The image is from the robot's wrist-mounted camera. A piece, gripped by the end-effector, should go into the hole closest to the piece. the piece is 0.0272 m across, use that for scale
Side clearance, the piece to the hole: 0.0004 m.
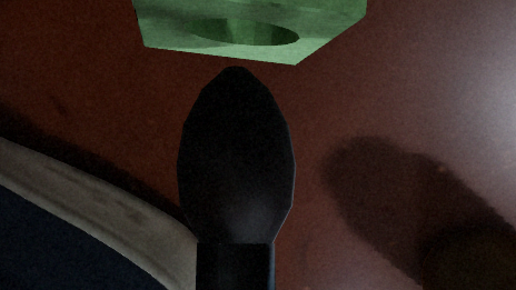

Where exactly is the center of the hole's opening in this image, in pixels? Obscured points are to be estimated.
(241, 33)
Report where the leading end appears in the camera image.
(235, 69)
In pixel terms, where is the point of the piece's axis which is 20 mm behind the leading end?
(235, 153)
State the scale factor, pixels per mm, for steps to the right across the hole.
4.2
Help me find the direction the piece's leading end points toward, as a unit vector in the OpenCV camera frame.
[0.01, -0.96, 0.28]
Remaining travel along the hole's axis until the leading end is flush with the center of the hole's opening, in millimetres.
9 mm
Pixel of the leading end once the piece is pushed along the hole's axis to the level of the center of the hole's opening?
(239, 33)
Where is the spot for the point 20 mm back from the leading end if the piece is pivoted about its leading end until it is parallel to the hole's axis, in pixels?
(226, 153)
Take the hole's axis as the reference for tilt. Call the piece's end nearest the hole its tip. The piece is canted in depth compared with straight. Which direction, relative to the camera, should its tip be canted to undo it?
Toward the camera
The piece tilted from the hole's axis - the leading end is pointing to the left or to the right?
Left
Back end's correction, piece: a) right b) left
b
